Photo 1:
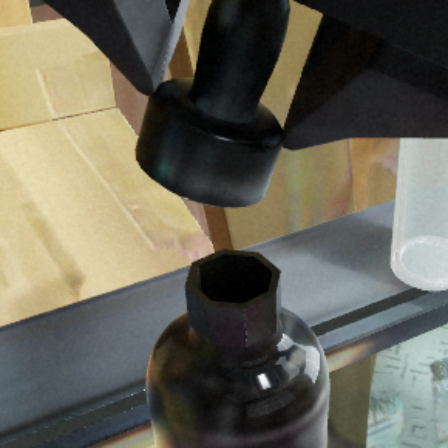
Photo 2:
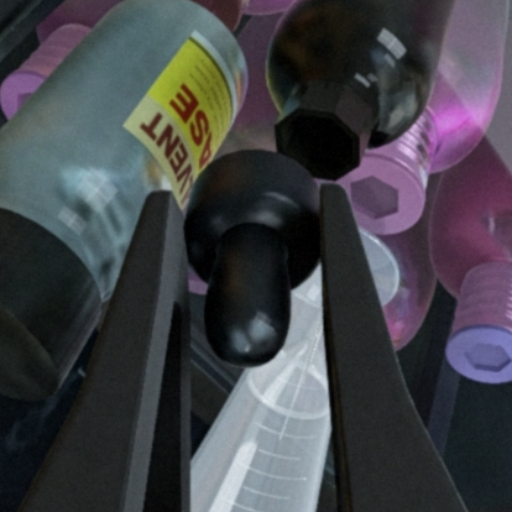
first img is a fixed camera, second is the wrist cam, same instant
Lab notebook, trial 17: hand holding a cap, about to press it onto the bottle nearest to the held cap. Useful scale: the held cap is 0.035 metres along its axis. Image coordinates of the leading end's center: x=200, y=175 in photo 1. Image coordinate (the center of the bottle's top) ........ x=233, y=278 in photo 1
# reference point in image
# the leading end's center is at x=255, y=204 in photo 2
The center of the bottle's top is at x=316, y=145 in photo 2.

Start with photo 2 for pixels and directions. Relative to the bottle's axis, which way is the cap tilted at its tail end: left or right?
Right
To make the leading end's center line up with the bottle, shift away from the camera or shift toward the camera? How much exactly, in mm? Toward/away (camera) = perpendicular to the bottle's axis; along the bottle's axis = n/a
0 mm
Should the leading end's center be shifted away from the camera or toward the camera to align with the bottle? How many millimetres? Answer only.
0 mm
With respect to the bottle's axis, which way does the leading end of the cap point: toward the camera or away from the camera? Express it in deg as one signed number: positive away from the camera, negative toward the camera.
+15.1
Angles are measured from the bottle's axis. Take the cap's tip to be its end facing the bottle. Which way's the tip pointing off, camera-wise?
Away from the camera.
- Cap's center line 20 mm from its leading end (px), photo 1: x=234, y=66
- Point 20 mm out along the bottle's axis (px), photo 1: x=227, y=185
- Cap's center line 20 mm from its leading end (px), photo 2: x=250, y=280
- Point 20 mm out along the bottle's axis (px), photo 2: x=284, y=219
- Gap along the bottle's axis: 20 mm
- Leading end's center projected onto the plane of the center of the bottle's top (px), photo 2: x=290, y=132
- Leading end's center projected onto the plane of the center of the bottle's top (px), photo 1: x=208, y=267
